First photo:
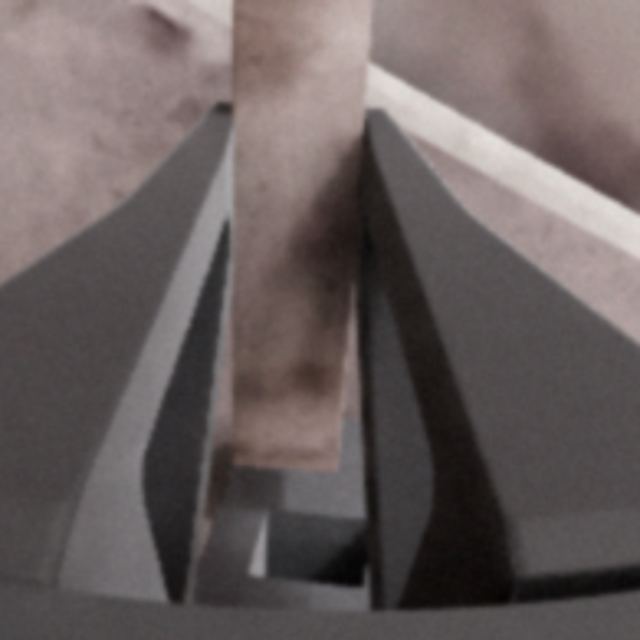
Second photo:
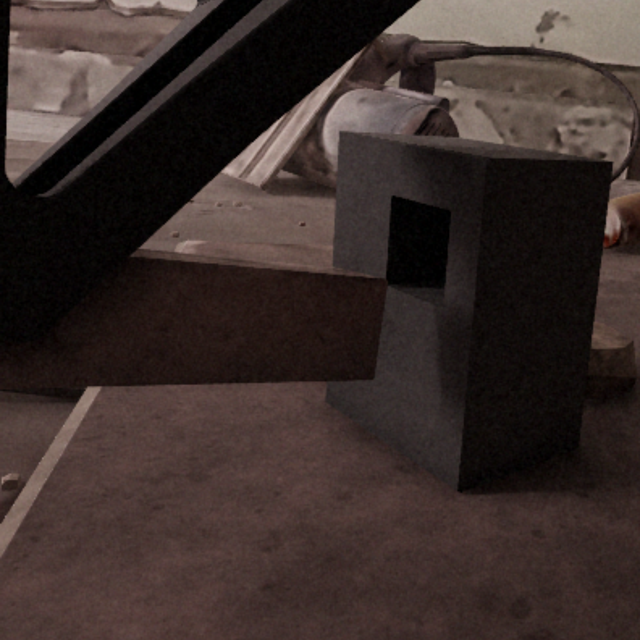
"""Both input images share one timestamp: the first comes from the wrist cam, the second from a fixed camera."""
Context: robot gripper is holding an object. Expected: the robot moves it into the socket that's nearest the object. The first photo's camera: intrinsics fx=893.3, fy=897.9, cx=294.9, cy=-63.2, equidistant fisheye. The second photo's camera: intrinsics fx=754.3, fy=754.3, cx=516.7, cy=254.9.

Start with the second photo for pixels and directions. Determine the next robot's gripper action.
Tilt the object's tail end 9° toward the bottom of the picture, pivoting on its leading end. Twist it 6° clockwise, as seen from its tail end. Shift the object 1.1 cm toward the top of the picture and 0.3 cm further from the camera. Then slide it straight in.
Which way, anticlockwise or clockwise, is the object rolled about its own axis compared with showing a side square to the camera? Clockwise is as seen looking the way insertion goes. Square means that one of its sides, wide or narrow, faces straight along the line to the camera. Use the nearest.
clockwise
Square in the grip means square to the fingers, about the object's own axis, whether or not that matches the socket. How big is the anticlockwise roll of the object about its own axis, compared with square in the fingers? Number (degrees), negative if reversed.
-2
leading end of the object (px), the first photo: [287, 436]
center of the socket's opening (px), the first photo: [312, 547]
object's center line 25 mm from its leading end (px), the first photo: [292, 316]
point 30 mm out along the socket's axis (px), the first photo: [322, 397]
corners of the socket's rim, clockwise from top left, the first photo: [267, 508], [372, 520], [363, 588], [247, 574]
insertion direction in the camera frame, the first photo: [-0.04, 1.00, 0.07]
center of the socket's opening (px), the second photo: [416, 250]
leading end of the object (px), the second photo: [355, 321]
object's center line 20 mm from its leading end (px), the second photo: [233, 316]
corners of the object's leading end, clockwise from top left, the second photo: [336, 267], [391, 279], [376, 380], [323, 359]
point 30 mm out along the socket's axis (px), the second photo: [252, 262]
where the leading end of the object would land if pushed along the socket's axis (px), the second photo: [433, 310]
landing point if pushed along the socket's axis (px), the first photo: [284, 507]
